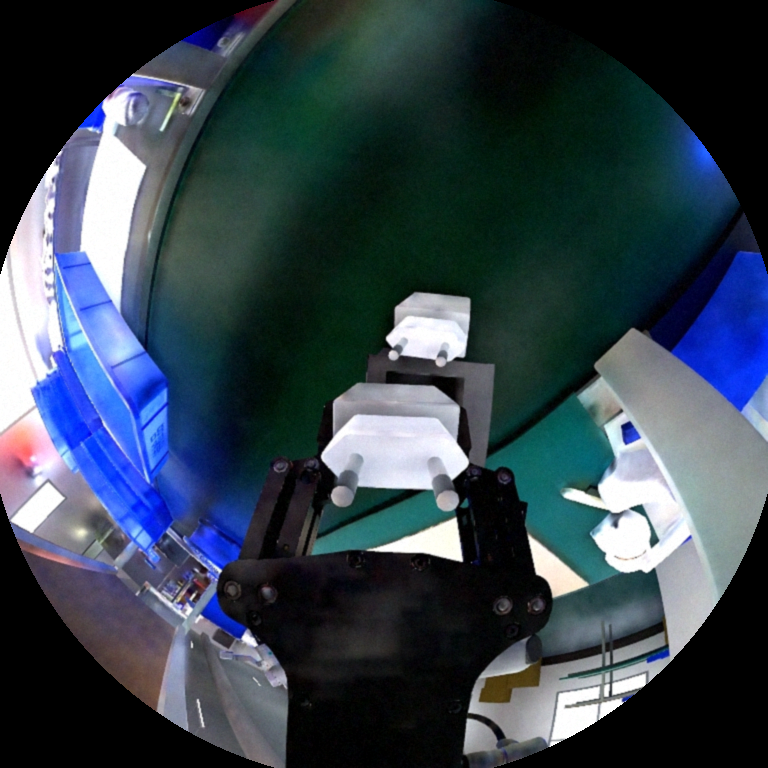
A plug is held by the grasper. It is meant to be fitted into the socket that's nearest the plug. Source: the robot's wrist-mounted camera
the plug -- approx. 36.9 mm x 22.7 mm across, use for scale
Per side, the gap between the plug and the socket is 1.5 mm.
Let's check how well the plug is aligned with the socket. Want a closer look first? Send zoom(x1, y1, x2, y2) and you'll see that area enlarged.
zoom(220, 280, 490, 550)
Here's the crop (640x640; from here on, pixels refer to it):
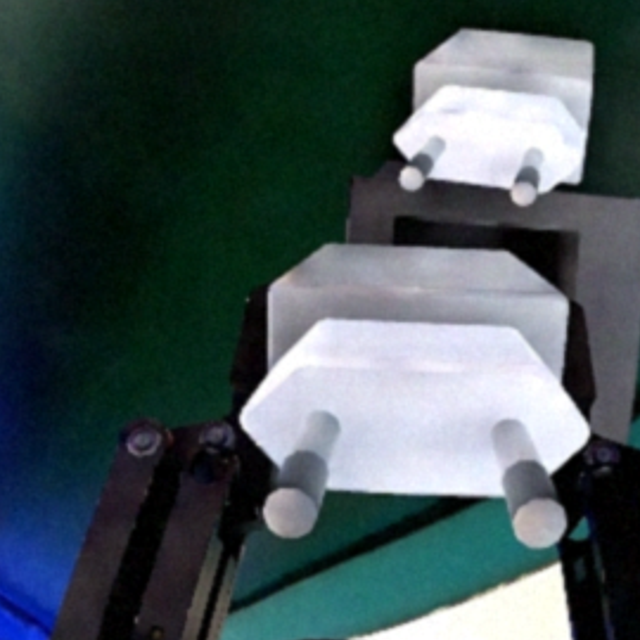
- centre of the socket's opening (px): [484, 282]
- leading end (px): [414, 304]
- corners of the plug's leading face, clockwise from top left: [322, 242], [511, 250], [504, 363], [320, 355]
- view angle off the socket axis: 9°
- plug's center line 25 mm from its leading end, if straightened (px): [419, 320]
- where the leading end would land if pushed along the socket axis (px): [413, 300]

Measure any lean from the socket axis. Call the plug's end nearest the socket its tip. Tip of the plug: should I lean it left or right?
Left.

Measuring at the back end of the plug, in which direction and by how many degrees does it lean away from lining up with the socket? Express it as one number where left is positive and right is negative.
+2°

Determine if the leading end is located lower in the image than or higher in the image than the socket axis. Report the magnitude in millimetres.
3.7 mm lower

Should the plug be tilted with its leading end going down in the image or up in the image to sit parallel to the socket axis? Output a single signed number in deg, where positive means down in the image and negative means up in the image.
5

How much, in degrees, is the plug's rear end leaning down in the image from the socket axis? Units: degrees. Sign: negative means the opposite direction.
5

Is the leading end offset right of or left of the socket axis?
left

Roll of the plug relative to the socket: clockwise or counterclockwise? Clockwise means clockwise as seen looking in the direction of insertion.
counterclockwise

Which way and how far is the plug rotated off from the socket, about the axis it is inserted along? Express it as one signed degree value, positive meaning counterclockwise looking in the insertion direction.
+2°
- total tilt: 5°
